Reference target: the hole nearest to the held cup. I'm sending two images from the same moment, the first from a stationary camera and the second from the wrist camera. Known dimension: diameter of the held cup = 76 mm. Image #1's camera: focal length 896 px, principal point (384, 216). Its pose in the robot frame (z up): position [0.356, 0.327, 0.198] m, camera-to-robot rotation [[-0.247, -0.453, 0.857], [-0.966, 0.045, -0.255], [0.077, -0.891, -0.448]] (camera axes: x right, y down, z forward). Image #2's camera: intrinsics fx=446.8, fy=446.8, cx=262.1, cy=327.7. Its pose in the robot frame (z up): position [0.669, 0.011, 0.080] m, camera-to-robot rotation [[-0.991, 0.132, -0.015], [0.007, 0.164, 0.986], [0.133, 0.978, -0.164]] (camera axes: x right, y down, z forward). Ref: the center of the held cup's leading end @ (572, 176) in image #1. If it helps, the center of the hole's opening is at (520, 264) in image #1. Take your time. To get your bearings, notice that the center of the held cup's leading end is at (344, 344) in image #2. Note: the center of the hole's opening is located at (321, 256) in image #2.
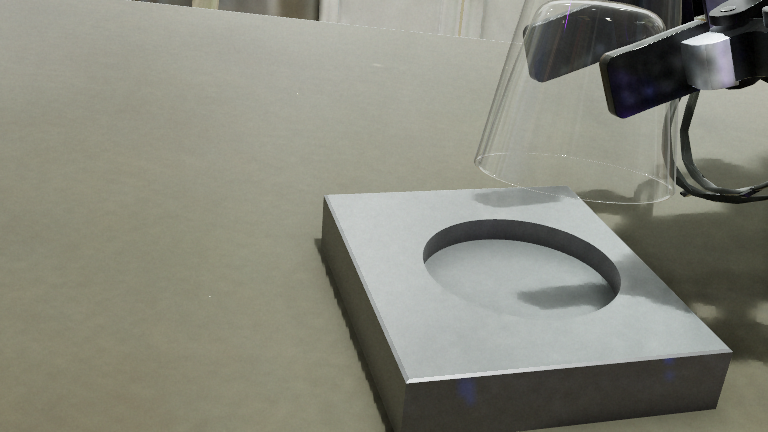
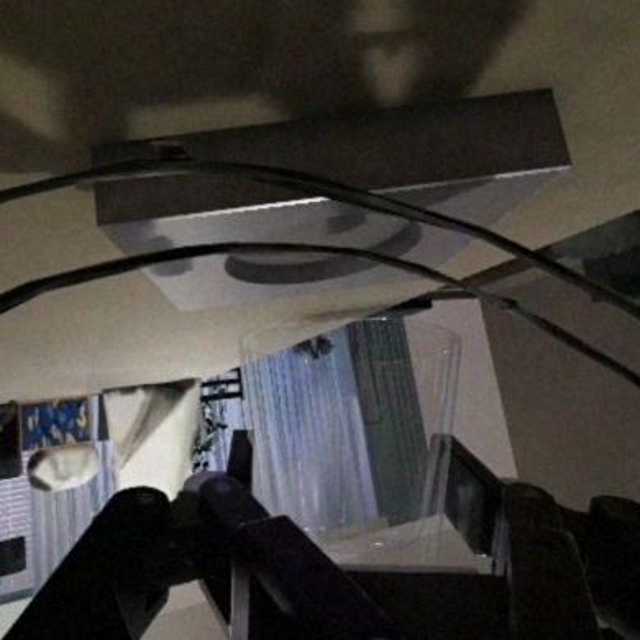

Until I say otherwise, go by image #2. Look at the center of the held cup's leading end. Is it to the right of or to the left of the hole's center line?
right
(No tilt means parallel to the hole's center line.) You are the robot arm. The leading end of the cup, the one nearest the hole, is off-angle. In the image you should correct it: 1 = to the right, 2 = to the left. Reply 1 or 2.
2
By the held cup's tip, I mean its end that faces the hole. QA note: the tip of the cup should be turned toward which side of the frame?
Left
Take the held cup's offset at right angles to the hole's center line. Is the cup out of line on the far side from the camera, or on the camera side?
On the camera side, 14.6 mm.
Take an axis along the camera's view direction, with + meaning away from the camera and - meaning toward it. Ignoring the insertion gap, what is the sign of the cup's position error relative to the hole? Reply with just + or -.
-
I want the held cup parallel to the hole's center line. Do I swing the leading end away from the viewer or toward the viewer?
toward
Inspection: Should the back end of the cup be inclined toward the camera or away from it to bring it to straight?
The back end should be inclined 6° away from the camera.
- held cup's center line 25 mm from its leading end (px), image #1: (583, 111)
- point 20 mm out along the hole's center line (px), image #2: (329, 304)
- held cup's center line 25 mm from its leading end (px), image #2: (345, 416)
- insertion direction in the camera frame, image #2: [-0.13, -0.98, 0.16]
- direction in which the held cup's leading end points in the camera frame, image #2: [0.04, -0.97, 0.24]
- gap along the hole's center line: 38.2 mm
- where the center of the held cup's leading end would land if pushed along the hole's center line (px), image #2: (327, 243)
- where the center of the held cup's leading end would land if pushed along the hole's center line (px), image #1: (556, 262)
